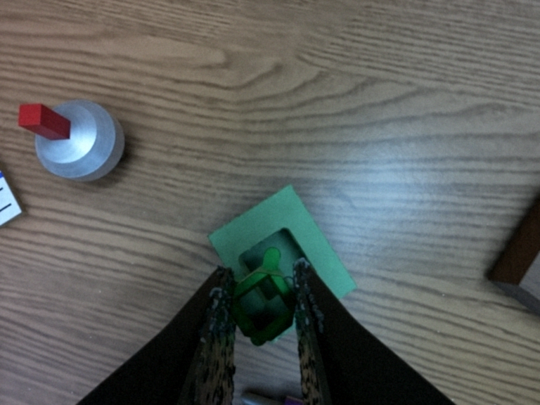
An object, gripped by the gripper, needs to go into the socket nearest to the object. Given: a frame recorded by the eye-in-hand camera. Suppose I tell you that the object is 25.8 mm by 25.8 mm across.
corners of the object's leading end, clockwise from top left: (227, 279), (274, 245), (308, 294), (260, 330)
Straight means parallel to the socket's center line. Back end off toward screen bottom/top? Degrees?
Toward screen top, 2°
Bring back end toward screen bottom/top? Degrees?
Toward screen bottom, 2°
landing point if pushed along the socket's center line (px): (268, 284)
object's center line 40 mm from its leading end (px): (264, 302)
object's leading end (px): (267, 286)
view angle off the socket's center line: 5°
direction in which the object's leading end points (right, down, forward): [0.02, 0.17, 0.98]
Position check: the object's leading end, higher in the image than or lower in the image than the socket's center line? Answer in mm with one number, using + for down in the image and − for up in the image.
7.8
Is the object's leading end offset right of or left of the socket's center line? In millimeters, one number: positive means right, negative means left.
-4.4
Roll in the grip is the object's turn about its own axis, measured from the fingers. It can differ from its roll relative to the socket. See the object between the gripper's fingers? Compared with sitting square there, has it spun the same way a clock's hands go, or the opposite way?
It has spun the opposite way to a clock's hands, by 32°.
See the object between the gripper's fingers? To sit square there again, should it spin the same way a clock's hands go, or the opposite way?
It should spin the same way as a clock's hands, by 32°.
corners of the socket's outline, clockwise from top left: (235, 257), (286, 224), (320, 277), (267, 311)
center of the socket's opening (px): (277, 267)
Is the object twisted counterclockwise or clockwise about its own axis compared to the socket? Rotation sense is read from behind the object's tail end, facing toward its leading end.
counterclockwise
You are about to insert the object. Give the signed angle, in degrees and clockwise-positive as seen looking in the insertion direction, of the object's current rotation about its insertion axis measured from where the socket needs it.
-3°
